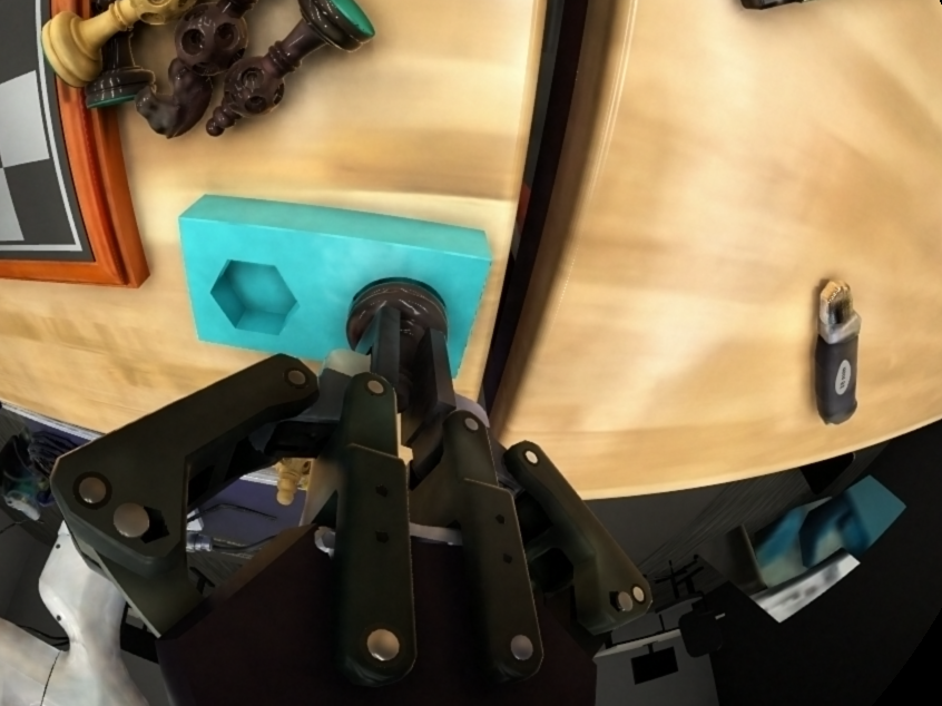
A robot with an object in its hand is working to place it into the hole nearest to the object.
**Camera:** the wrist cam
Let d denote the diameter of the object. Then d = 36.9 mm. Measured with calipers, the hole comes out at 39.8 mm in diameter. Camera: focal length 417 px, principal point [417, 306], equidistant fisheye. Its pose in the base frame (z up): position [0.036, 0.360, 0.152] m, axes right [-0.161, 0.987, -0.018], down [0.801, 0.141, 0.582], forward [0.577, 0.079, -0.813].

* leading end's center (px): [398, 320]
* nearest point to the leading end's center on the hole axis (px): [397, 331]
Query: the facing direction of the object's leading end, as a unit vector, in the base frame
[-0.06, 0.00, -1.00]
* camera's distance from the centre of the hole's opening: 16.2 cm
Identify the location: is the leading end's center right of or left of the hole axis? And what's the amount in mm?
right, 0.1 mm
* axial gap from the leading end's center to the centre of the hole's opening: 6.8 mm
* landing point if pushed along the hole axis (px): [399, 309]
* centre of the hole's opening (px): [398, 320]
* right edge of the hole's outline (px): [449, 324]
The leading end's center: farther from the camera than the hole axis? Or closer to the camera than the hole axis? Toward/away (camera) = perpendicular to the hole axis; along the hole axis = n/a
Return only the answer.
closer
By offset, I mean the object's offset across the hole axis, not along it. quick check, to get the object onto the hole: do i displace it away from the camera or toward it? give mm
away from the camera, 5.1 mm
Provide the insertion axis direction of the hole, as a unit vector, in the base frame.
[0.00, 0.00, -1.00]
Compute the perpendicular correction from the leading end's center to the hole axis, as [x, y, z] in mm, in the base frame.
[5.1, 0.3, 0.0]
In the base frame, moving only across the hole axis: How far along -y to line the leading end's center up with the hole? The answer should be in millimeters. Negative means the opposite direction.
-0.3
